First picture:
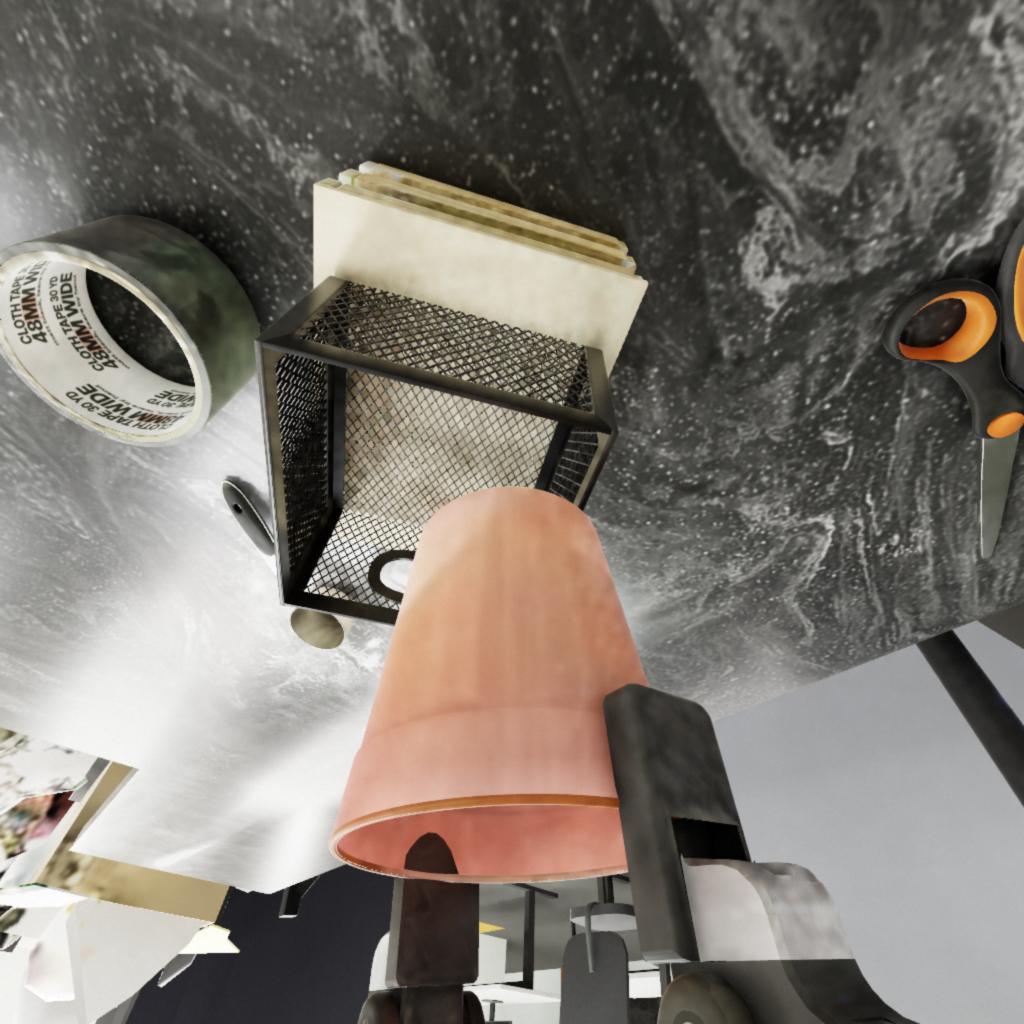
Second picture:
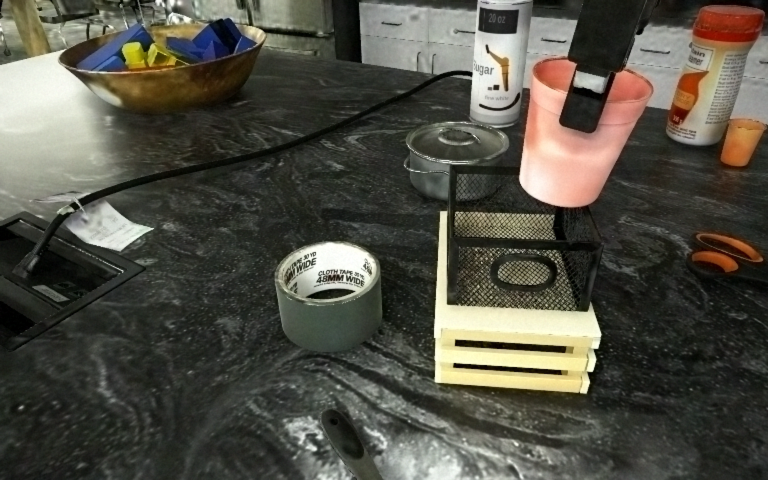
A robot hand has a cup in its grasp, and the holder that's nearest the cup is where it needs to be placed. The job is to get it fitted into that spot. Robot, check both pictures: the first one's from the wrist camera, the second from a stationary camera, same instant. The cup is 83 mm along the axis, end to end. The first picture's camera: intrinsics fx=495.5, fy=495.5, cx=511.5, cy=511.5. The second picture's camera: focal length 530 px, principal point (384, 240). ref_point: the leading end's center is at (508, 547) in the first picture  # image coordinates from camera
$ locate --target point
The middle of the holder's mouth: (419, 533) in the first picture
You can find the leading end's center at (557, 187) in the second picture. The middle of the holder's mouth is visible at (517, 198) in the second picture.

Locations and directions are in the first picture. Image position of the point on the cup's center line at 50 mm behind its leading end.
(512, 698)

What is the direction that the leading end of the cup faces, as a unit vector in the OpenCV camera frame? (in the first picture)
[-0.02, -0.72, 0.70]

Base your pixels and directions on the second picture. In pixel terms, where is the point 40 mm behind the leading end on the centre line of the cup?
(572, 137)

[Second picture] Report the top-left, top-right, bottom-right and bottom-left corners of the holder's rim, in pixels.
(451, 165), (569, 168), (601, 241), (452, 236)

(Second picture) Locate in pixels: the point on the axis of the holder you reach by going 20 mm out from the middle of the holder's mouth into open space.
(520, 174)

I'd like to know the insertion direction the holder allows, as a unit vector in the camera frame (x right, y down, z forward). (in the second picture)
[0.02, 0.83, 0.55]

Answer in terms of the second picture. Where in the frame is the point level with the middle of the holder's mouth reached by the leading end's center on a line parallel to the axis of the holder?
(556, 194)

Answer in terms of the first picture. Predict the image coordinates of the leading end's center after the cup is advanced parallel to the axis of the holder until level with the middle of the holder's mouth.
(509, 534)

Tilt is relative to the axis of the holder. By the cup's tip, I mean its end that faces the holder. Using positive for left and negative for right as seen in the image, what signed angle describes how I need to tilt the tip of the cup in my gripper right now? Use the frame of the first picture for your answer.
-5°

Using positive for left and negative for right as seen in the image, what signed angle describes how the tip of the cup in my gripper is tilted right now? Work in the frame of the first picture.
5°

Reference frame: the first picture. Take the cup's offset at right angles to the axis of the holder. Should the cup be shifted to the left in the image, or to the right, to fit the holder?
It should be shifted to the left.

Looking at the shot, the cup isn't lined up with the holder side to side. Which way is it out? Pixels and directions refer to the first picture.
Right

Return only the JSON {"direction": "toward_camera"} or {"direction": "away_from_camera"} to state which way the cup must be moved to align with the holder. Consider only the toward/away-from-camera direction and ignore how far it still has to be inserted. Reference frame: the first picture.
{"direction": "away_from_camera"}

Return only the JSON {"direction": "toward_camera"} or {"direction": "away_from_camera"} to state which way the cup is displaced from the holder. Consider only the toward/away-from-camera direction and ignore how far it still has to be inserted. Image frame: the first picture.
{"direction": "toward_camera"}

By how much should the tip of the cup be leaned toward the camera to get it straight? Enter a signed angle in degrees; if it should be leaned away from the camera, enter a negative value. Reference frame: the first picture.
-4°

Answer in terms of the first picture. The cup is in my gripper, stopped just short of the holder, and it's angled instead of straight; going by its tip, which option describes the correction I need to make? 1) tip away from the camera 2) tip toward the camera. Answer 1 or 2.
1
